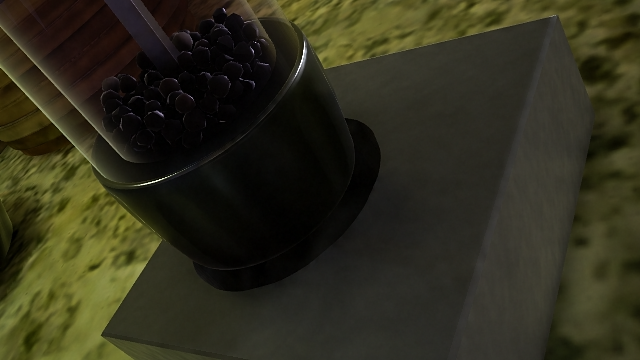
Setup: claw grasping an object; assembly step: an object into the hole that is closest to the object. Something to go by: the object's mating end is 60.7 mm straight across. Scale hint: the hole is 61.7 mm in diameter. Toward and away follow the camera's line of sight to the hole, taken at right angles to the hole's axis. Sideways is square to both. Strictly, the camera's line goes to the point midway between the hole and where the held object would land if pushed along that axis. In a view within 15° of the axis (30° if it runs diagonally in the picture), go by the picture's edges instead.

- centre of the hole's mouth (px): (281, 196)
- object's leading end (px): (267, 191)
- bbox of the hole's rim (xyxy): [192, 117, 380, 290]
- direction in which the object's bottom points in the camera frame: [0.44, 0.66, 0.61]
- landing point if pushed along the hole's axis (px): (273, 198)

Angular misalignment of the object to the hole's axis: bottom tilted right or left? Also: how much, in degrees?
left, 3°

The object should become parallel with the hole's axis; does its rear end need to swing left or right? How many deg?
left, 3°

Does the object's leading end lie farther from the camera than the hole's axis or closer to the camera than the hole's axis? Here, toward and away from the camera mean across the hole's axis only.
farther

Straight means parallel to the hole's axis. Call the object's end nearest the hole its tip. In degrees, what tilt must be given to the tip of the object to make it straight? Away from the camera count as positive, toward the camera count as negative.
-4°

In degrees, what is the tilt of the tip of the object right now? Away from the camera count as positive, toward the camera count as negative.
+4°
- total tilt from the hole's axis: 5°
